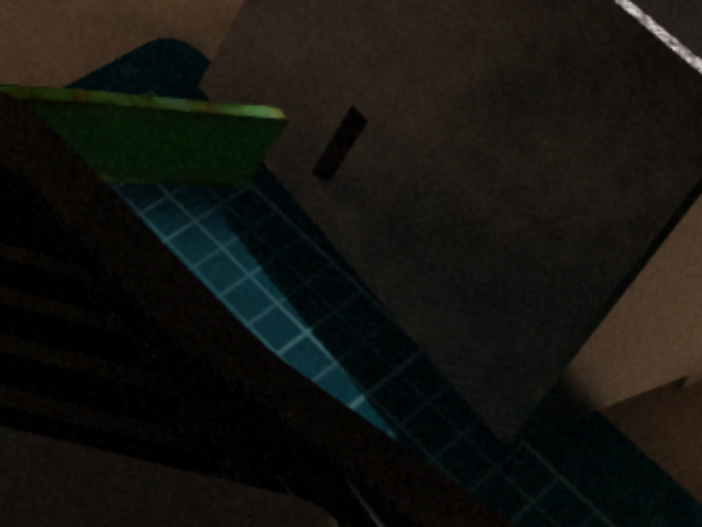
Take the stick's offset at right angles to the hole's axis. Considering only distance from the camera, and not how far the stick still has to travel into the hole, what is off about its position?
It is too close to the camera

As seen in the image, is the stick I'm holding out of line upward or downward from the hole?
upward

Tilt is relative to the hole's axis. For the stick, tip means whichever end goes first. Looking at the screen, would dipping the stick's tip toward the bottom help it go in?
No

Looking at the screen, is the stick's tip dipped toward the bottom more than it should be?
Yes

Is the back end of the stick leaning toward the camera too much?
Yes

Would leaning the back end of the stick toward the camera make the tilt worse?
Yes

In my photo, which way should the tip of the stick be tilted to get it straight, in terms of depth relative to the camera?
Toward the camera
